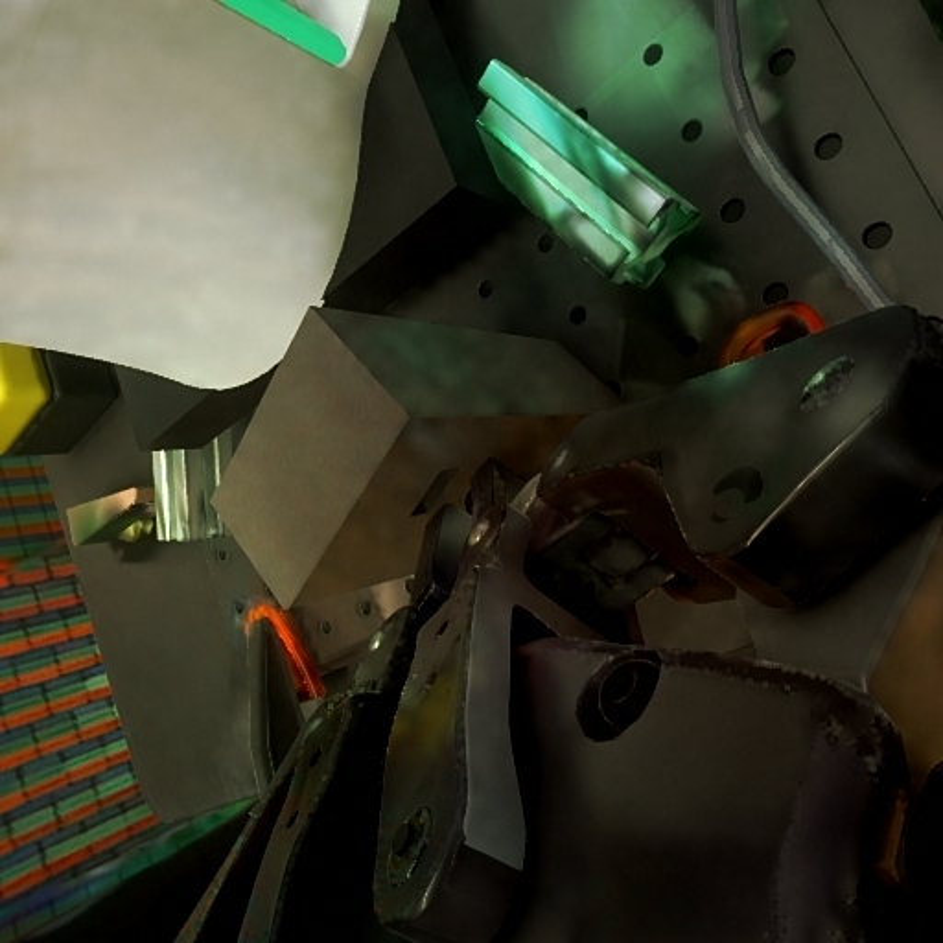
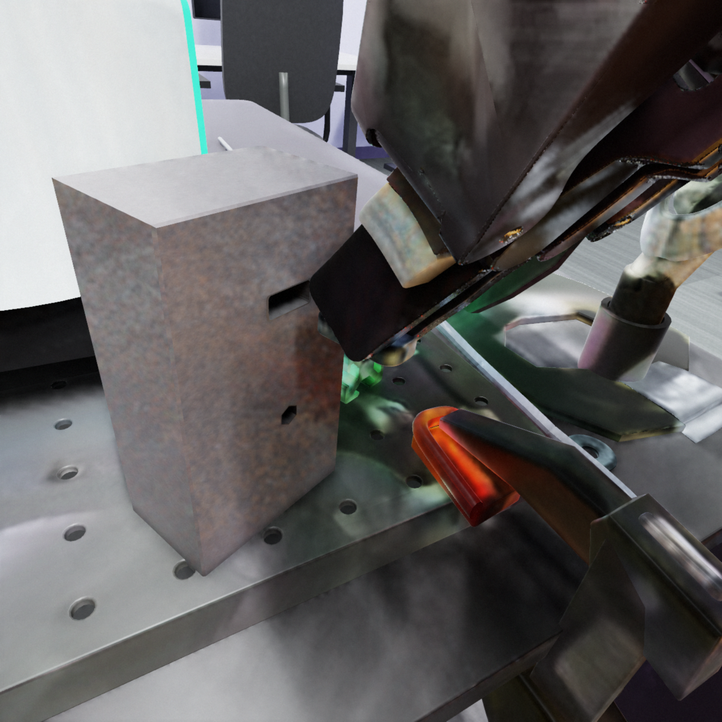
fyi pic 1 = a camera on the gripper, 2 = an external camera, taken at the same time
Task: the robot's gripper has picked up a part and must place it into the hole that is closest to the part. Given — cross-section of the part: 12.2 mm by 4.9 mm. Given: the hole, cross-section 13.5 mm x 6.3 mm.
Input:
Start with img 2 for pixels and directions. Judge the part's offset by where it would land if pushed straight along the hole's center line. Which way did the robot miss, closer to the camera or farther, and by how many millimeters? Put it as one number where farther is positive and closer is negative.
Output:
+9 mm
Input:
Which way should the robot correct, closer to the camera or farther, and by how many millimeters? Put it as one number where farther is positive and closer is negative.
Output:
-9 mm
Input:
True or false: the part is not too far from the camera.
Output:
False
